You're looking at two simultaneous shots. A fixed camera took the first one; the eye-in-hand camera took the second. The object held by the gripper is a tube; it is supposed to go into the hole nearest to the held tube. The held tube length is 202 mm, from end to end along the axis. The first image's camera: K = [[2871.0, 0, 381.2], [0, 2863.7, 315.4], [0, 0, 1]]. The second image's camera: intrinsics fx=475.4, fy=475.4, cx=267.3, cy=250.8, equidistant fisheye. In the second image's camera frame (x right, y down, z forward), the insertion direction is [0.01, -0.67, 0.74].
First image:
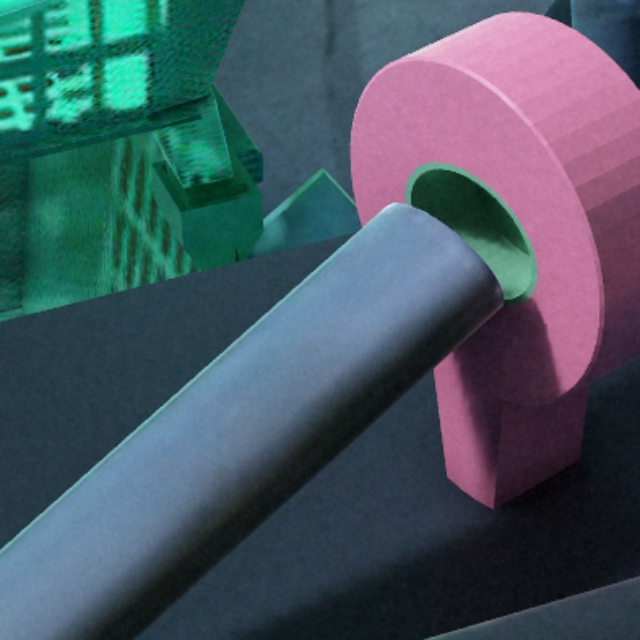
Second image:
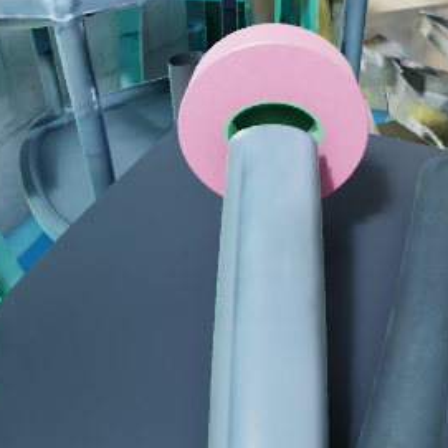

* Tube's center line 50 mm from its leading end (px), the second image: (271, 266)
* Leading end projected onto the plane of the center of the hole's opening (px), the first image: (470, 242)

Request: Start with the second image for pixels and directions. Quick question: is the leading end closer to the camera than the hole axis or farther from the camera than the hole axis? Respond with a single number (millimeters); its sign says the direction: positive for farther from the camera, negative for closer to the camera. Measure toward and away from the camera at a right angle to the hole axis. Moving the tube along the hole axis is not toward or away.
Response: 2

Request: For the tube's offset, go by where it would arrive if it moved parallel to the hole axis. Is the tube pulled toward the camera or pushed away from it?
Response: pushed
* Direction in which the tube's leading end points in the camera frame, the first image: [0.71, -0.64, 0.31]

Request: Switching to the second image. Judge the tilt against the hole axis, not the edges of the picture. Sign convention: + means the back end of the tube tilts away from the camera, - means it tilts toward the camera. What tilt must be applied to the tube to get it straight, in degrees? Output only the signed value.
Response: -19
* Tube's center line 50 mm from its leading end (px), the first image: (259, 421)
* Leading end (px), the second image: (273, 146)
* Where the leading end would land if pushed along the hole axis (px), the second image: (273, 138)
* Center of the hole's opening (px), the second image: (273, 133)
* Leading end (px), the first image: (445, 255)
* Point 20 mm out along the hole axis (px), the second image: (273, 160)
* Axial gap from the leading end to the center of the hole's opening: 7 mm
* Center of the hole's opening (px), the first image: (470, 234)

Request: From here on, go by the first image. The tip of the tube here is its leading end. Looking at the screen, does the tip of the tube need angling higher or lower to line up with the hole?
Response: Lower

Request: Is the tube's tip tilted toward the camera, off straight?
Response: Yes.
